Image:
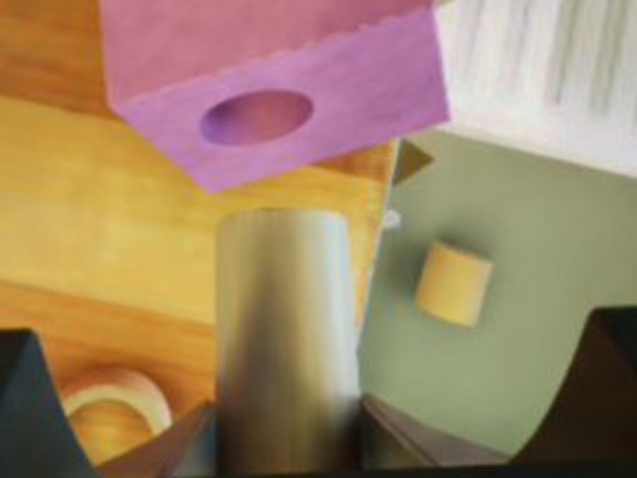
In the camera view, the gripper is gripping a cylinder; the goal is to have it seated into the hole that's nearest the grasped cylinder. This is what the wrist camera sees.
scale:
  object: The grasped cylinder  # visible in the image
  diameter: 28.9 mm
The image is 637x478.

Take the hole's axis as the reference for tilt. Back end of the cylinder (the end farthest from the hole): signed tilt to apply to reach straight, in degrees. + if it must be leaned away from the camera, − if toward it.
-6°

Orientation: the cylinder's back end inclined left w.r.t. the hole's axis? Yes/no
yes

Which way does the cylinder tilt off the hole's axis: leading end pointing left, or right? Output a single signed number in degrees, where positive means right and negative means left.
10

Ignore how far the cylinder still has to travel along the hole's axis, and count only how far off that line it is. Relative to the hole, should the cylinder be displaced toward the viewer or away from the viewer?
Away from the viewer

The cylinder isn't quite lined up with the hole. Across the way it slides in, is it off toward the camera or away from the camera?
toward

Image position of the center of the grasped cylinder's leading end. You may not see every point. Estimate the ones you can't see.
[280, 221]

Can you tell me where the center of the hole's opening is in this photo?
[256, 119]

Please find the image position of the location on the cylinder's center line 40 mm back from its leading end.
[288, 426]

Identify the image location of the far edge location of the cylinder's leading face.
[284, 233]

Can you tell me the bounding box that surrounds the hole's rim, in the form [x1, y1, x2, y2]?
[197, 89, 313, 145]

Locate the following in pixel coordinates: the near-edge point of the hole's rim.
[250, 92]

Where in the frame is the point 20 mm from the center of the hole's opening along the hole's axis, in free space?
[271, 192]

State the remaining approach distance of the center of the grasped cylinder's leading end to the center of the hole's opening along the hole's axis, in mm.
31.2 mm

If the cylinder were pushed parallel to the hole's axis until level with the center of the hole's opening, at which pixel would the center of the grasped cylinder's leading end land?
[255, 97]
